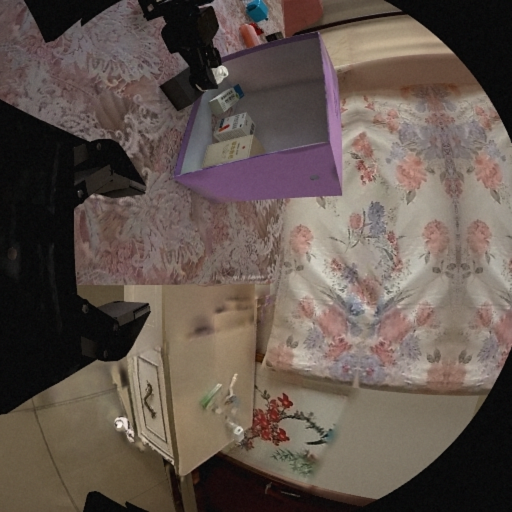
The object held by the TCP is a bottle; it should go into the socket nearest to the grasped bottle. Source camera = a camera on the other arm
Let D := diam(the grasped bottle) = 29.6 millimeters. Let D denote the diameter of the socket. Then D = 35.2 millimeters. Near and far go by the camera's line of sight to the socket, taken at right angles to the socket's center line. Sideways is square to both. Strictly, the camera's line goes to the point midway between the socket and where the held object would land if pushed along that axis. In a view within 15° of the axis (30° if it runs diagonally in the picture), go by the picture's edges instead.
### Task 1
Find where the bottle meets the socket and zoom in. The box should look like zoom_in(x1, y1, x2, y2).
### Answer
zoom_in(140, 20, 240, 120)
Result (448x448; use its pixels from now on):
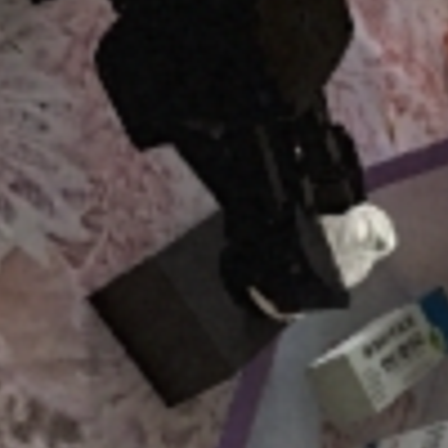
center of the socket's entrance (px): (251, 278)
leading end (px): (273, 290)
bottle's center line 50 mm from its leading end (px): (366, 233)
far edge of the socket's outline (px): (274, 266)
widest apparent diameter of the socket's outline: 85 px
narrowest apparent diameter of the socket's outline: 53 px
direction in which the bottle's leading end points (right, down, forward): [-0.80, 0.03, 0.60]
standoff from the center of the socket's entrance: 3.4 mm
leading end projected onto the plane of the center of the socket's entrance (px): (266, 293)
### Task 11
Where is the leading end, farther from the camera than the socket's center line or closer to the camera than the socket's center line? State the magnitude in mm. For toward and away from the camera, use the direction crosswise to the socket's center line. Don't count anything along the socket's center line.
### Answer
Hard to tell from this view: somewhere between 0.0 mm and 13.0 mm farther. I'd look again from closer, or from another side.
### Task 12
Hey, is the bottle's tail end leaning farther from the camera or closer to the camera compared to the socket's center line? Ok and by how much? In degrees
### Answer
closer, 2 degrees
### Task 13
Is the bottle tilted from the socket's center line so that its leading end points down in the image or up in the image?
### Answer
down
